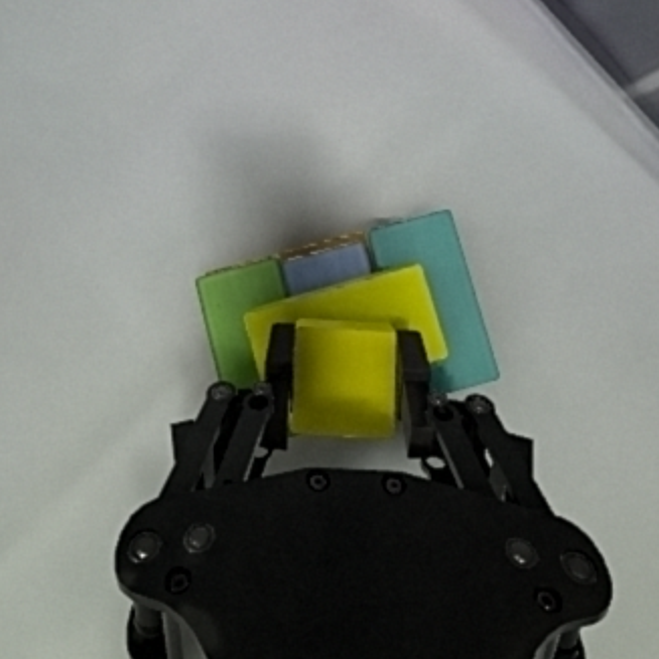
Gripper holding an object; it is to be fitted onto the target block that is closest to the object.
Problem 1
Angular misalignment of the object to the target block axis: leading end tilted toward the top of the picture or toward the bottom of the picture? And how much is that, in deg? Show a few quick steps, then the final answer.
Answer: Leading end at (341, 369)
10 mm back along its center line: (343, 378)
If it were straight, that would be at (343, 377)
The difference has a component of 1.4 px toward the bottom of the picture
At about 3.48 px/mm, that's 1.4 / 3.48 = 0.4 mm
Its rear end leans asin(0.4 / 10) = 2° that way, so its leading end points toward the top of the picture
=> 2 degrees up

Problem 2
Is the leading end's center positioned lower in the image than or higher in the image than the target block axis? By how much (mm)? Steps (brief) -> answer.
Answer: Leading end at (341, 369), target block at (345, 335)
Gap along the axis ≈ 2.7 mm
Pushed straight on, it lands at (341, 367)
Its miss has a component of 32.4 px toward the bottom of the picture
Scale that way ≈ 3.22 px/mm
Offset = 32.4 / 3.22 = 10.1 mm
=> 10.1 mm lower

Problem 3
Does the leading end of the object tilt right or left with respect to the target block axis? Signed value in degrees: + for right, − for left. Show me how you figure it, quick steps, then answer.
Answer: Leading end at (341, 369)
10 mm back along its center line: (343, 378)
If it were straight, that would be at (343, 377)
The difference has a component of 0.0 px right
At about 3.36 px/mm, that's 0.0 / 3.36 = 0.0 mm
Its rear end leans asin(0.0 / 10) = 0° that way
=> 0

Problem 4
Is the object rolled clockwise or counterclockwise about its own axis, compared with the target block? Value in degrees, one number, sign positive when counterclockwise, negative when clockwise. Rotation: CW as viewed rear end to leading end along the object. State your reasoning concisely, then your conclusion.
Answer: Across its leading end, its midline runs from (294, 367) to (389, 372)
Matched to the target block, that would run from (296, 382) to (387, 356)
So it's rolled about 19° clockwise
=> -19
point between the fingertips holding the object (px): (344, 356)
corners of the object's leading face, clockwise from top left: (296, 317), (391, 322), (387, 422), (291, 417)
